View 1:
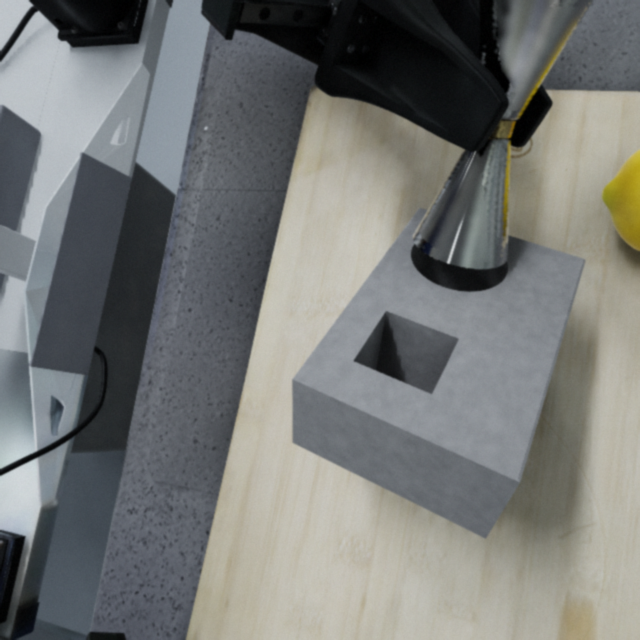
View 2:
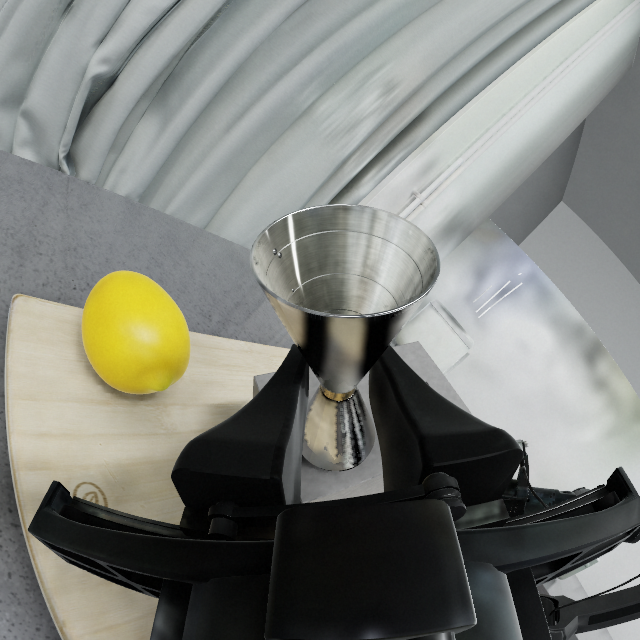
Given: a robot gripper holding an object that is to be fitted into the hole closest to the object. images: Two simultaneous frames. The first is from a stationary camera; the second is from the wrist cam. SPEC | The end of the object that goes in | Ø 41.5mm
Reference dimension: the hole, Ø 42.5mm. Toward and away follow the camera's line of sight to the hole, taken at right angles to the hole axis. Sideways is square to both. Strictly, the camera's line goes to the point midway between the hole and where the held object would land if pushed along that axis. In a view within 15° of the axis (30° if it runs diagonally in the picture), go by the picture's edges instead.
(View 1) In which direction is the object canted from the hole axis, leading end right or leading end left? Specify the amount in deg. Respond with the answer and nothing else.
left, 1°
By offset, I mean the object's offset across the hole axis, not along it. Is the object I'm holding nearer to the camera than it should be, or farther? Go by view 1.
It's farther than it should be.
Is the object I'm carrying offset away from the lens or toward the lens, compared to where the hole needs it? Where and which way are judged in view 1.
It's offset away from the lens.
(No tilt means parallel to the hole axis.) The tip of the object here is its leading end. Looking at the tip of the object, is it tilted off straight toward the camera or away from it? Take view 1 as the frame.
Toward
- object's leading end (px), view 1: (459, 246)
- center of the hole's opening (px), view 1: (459, 259)
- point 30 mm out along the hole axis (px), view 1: (475, 201)
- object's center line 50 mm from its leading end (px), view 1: (494, 129)
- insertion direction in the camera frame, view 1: [-0.03, 0.71, 0.71]
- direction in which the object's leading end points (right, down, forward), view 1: [-0.13, 0.83, 0.55]
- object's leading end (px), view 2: (335, 433)
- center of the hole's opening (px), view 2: (333, 435)
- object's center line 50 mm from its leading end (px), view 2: (338, 383)
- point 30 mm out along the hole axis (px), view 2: (347, 405)
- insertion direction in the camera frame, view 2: [-0.18, 0.73, 0.66]
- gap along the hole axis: 0.58 cm
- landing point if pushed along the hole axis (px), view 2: (333, 438)
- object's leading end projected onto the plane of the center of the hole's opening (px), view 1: (456, 256)
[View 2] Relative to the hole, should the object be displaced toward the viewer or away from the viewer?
Away from the viewer
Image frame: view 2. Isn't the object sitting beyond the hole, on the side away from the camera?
No
